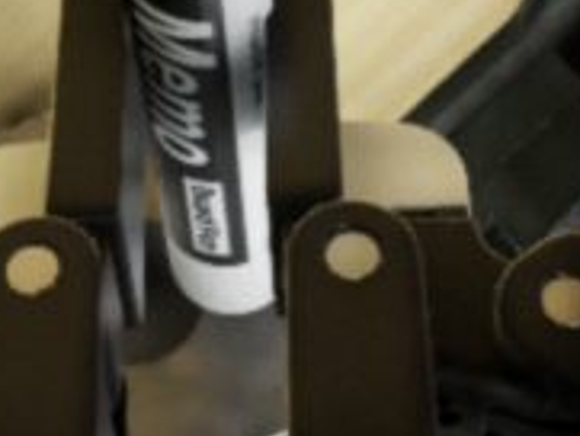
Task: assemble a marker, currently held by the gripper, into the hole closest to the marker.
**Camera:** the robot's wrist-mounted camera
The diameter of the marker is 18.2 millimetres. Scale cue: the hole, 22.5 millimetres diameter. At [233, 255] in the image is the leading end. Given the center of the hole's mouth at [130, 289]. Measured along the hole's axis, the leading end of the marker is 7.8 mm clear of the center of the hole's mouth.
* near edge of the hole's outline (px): [144, 364]
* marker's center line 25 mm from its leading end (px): [224, 177]
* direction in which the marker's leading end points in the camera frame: [0.06, 0.59, 0.80]
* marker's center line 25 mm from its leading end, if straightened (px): [226, 192]
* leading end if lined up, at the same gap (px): [125, 273]
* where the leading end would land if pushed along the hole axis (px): [235, 272]
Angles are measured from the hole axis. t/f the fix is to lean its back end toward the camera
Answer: true
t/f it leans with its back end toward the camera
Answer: false
